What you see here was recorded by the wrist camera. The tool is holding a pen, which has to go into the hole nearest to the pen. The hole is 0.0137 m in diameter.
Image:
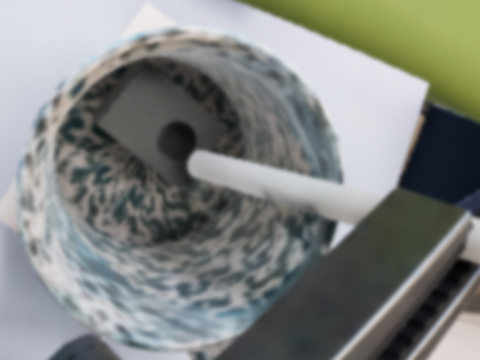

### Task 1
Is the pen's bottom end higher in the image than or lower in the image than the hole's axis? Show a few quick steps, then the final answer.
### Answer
Leading end at [195, 163], hole at [176, 141]
Gap along the axis ≈ 7.0 mm
Pushed straight in, it lands at [191, 159]
Its miss has a component of 19.0 px down in the image
Scale that way ≈ 2.89 px/mm
Offset = 19.0 / 2.89 = 6.6 mm
Final answer: Lower
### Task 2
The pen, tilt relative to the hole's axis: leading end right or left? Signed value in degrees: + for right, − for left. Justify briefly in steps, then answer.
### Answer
Leading end at [195, 163]
50 mm back along its center line: [298, 191]
If it were straight, that would be at [235, 197]
The difference has a component of 67.7 px right
At about 3.62 px/mm, that's 67.7 / 3.62 = 18.7 mm
Its back end leans asin(18.7 / 50) = 22° that way, so its leading end points left
Final answer: -22
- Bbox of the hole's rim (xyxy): [157, 121, 196, 160]
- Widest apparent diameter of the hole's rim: 40 px
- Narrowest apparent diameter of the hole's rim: 38 px
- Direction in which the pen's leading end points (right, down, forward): [-0.64, -0.16, 0.75]
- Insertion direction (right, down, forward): [-0.30, -0.18, 0.94]
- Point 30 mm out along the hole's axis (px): [194, 155]
